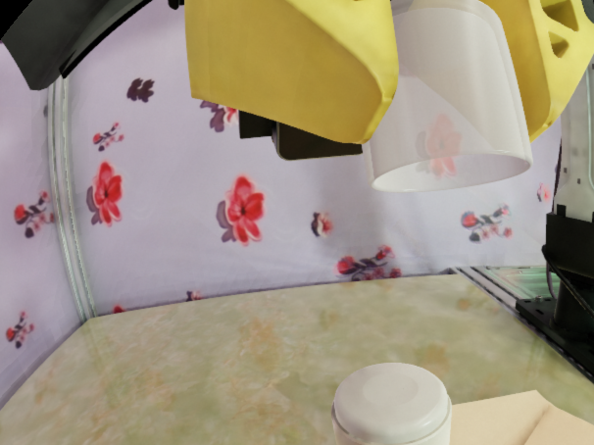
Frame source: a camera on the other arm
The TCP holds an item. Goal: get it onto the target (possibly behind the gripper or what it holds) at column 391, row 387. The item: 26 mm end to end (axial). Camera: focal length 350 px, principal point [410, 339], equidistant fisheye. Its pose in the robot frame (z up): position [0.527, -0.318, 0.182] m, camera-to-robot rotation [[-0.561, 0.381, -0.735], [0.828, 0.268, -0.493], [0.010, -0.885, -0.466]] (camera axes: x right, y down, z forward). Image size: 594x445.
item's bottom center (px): [450, 176]
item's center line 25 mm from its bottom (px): [426, 42]
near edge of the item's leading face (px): [456, 154]
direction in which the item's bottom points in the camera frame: [0.14, 0.96, 0.24]
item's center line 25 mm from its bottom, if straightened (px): [453, 26]
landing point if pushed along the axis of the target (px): [441, 375]
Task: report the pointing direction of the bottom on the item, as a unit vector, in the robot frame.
[0.11, 0.26, -0.96]
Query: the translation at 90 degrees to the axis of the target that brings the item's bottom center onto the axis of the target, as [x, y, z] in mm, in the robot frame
[8.6, -5.3, 0.0]
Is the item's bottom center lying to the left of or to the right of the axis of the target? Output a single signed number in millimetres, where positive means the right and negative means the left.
+9.1
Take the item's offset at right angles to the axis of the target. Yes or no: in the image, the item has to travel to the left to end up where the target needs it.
Yes
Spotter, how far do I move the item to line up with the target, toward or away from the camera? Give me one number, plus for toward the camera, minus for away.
+4.4 mm
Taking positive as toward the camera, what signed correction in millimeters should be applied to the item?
+4.4 mm
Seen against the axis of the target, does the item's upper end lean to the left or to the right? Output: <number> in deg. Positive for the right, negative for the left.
-9.1
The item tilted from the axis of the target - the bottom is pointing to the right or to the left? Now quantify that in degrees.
right, 9.1°
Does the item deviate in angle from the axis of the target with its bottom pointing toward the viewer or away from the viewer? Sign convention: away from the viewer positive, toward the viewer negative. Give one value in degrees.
-13.6
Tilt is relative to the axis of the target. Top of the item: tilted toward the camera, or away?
Away
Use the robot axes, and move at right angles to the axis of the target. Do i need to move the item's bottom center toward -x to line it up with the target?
no
